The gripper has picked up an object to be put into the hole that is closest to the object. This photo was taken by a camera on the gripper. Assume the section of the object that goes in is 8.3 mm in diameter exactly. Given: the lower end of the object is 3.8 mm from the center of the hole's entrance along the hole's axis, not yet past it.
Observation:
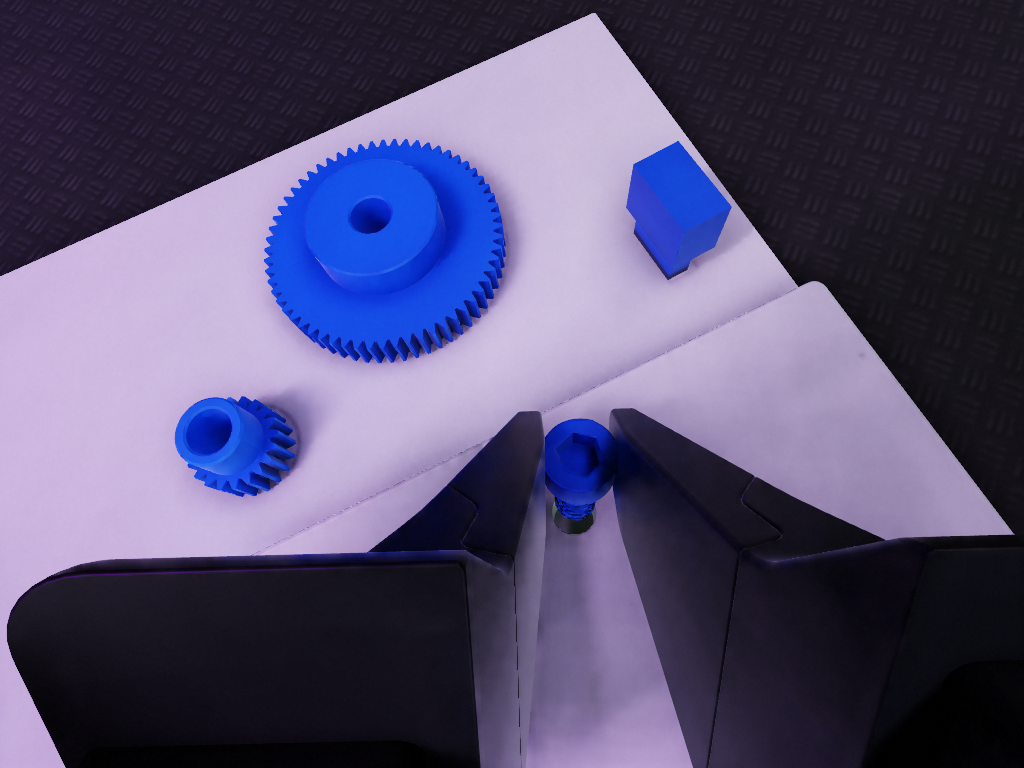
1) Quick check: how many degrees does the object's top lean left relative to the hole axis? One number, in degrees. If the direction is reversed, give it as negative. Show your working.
Bottom at [575, 500]
20 mm back along its center line: [577, 470]
If it were straight, that would be at [575, 482]
The difference has a component of 1.6 px right
At about 5.75 px/mm, that's 1.6 / 5.75 = 0.3 mm
Its top leans asin(0.3 / 20) = 1° that way, so its bottom points left
Final answer: -1

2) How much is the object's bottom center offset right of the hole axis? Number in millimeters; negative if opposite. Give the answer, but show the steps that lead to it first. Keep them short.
Bottom at [575, 500], hole at [574, 512]
Gap along the axis ≈ 3.8 mm
Pushed straight in, it lands at [574, 503]
Its miss has a component of 1.2 px right
Scale that way ≈ 4.79 px/mm
Offset = 1.2 / 4.79 = 0.3 mm
Final answer: 0.3

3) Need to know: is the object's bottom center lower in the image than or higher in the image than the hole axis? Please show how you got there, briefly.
Bottom at [575, 500], hole at [574, 512]
Gap along the axis ≈ 3.8 mm
Pushed straight in, it lands at [574, 503]
Its miss has a component of 9.1 px up in the image
Scale that way ≈ 4.82 px/mm
Offset = 9.1 / 4.82 = 1.9 mm
Final answer: Higher

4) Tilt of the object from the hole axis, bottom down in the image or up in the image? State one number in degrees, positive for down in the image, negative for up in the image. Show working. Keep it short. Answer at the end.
Bottom at [575, 500]
20 mm back along its center line: [577, 470]
If it were straight, that would be at [575, 482]
The difference has a component of 12.1 px up in the image
At about 5.68 px/mm, that's 12.1 / 5.68 = 2.1 mm
Its top leans asin(2.1 / 20) = 6° that way, so its bottom points down in the image
Final answer: 6

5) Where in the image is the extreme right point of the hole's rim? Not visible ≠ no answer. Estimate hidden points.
[595, 511]

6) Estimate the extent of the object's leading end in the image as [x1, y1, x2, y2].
[554, 480, 595, 520]

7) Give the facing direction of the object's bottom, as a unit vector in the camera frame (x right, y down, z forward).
[0.07, 0.43, 0.90]
